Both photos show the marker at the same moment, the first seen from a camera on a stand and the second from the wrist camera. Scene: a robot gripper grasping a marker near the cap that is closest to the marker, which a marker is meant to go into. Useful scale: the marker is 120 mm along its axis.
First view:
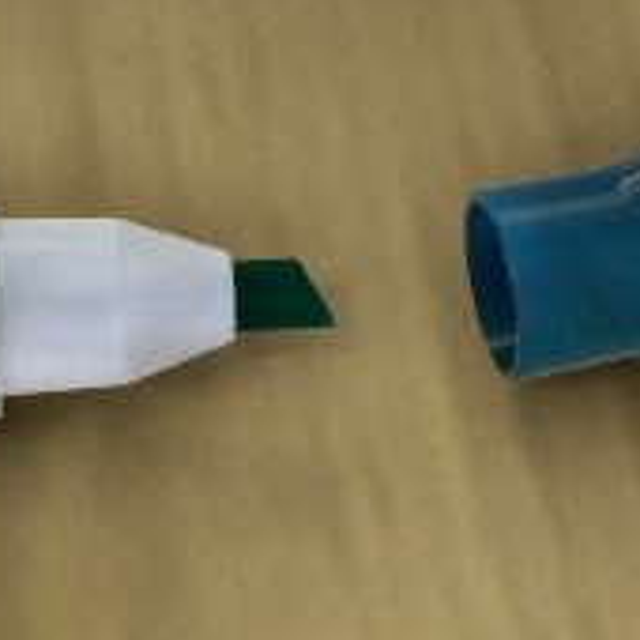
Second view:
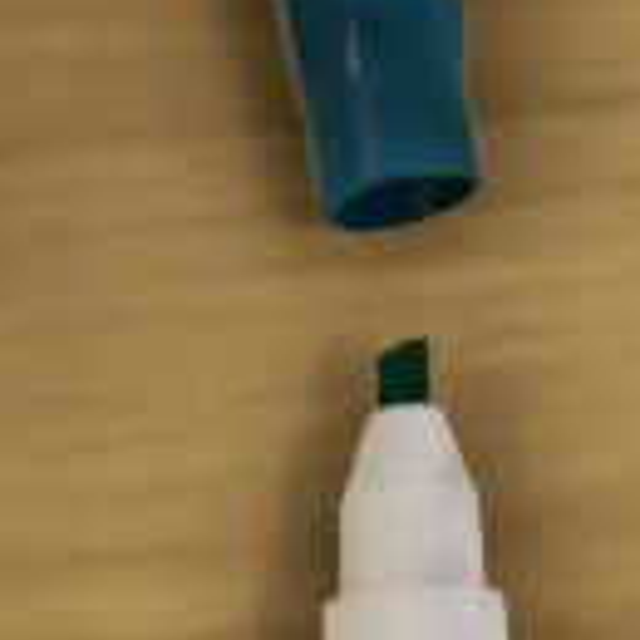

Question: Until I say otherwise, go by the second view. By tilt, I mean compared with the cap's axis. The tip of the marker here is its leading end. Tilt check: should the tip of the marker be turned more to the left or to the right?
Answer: left

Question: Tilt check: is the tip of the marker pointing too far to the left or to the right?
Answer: right

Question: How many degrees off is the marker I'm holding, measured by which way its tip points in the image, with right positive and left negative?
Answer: 7.1°

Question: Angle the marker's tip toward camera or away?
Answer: toward

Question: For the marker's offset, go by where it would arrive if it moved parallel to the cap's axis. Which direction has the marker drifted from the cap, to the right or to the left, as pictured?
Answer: It has drifted to the left.

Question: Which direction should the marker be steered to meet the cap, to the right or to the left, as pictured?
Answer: It should be steered to the right.
